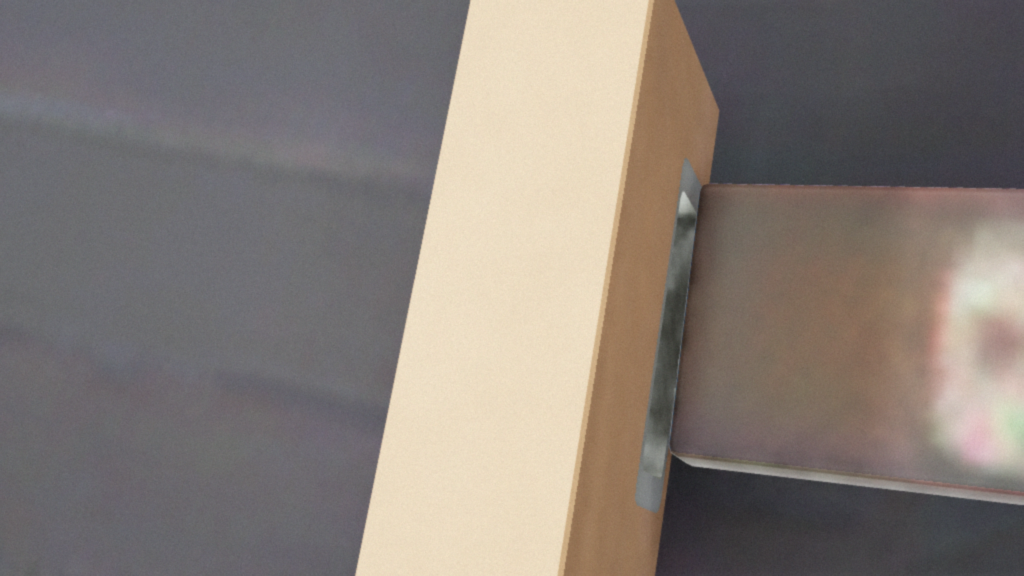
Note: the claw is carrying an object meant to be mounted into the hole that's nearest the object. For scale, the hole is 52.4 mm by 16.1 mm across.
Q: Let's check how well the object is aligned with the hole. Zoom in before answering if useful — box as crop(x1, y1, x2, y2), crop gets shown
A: crop(474, 26, 1024, 576)
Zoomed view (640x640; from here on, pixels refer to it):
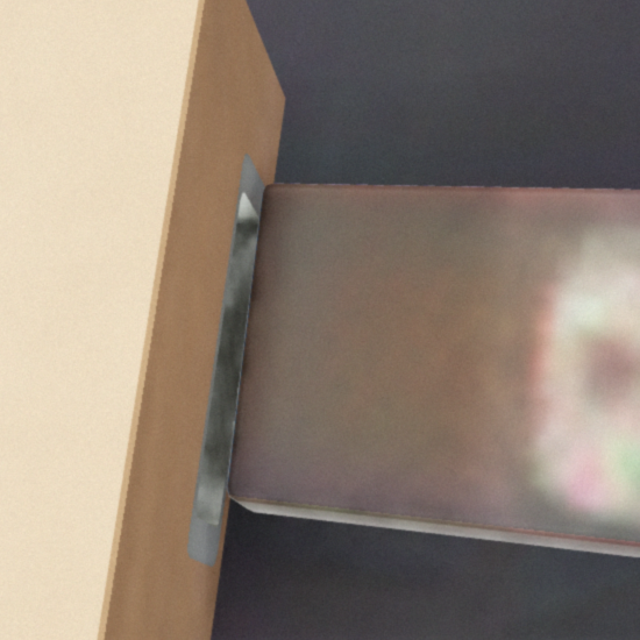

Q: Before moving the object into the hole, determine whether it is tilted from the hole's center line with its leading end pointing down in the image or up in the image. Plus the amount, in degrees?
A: Down, 1°

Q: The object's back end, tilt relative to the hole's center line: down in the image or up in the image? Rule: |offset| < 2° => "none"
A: none

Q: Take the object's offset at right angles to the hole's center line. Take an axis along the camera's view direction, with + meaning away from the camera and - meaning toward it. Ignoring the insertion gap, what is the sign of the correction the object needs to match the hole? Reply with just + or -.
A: -

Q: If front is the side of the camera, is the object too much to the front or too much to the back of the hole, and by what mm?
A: Too much to the back, 3 mm.

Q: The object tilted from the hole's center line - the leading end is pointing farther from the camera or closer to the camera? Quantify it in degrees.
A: Farther, 1°
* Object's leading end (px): (251, 345)
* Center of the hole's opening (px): (230, 359)
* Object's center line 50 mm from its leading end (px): (587, 369)
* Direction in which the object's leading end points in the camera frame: [-0.92, -0.06, 0.39]
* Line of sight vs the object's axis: 77°
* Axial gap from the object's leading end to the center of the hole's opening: 3 mm
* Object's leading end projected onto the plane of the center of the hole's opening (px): (235, 344)
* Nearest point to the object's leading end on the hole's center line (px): (246, 360)
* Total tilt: 1°
